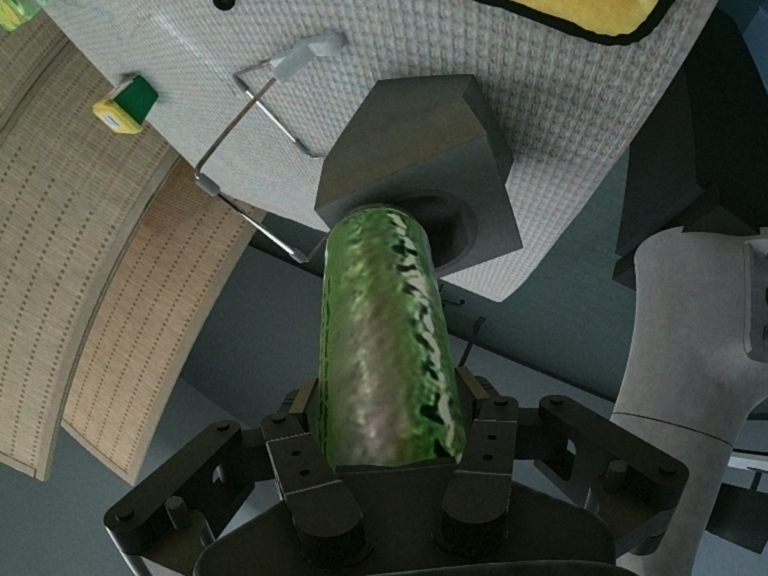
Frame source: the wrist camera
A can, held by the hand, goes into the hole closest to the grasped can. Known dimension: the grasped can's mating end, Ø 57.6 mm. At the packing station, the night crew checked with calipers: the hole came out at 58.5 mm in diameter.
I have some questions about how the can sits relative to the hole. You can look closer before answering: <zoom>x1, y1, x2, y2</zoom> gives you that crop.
<zoom>170, 110, 600, 540</zoom>
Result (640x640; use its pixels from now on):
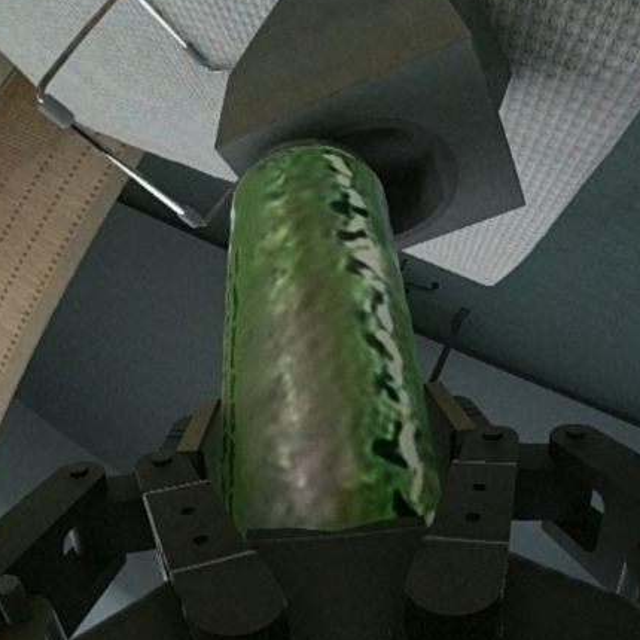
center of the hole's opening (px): [375, 188]
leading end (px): [307, 192]
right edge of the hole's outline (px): [448, 182]
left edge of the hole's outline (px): [301, 195]
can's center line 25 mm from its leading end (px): [310, 240]
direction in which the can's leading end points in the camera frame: [-0.06, -0.77, 0.64]
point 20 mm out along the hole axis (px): [381, 224]
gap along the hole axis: 3.5 mm
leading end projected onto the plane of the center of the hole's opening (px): [307, 186]

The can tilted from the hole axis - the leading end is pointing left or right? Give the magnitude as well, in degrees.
2° left

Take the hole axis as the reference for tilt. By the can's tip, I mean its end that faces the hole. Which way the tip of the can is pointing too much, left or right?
It points too much to the left.

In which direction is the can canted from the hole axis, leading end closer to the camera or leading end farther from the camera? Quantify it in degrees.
1° closer

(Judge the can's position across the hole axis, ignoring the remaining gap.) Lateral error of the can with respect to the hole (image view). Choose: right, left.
Left

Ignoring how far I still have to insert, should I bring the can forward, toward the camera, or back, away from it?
I should bring it back.

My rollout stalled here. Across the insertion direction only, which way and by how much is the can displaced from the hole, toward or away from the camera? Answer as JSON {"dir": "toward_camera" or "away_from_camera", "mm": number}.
{"dir": "toward_camera", "mm": 4.6}
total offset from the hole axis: 26.8 mm
